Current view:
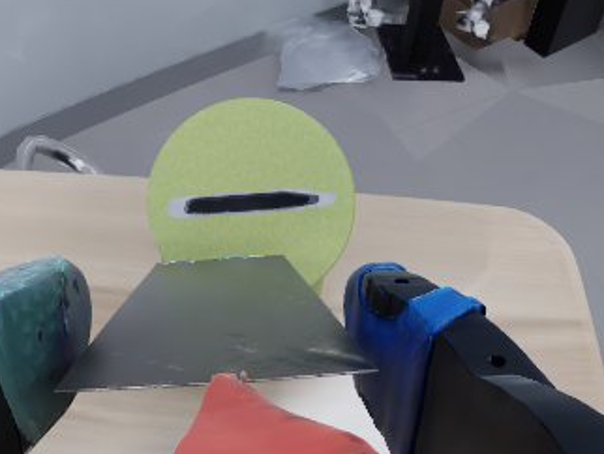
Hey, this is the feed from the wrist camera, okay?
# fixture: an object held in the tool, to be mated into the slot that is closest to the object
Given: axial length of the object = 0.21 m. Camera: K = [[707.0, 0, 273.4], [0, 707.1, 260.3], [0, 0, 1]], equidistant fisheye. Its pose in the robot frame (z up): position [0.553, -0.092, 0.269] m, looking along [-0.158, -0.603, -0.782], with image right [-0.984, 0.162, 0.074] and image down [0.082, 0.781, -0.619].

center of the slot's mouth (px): [251, 202]
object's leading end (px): [219, 259]
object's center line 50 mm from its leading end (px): [223, 278]
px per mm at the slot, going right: 2.7
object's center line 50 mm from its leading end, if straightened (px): [218, 275]
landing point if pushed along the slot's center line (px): [219, 255]
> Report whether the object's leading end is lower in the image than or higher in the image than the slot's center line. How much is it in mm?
lower, 19 mm
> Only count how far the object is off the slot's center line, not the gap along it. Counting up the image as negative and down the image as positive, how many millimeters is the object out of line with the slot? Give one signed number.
+19 mm
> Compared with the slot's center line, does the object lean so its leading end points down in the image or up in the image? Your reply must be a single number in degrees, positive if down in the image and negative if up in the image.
-1
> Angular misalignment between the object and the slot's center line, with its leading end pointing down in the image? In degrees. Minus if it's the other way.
-1
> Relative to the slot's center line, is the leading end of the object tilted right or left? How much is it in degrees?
left, 1°
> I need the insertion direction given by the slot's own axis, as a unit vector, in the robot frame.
[-0.09, -0.68, -0.73]
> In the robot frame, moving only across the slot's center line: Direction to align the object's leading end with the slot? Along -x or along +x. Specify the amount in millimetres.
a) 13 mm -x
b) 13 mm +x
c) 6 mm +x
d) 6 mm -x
a
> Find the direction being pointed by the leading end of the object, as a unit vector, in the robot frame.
[-0.07, -0.69, -0.72]
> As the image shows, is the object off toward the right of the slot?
No
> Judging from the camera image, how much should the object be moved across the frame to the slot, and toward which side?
12 mm toward the right
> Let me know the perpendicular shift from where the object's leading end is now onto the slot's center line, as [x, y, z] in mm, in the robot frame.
[-13.0, -12.8, 13.6]
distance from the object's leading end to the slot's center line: 23 mm
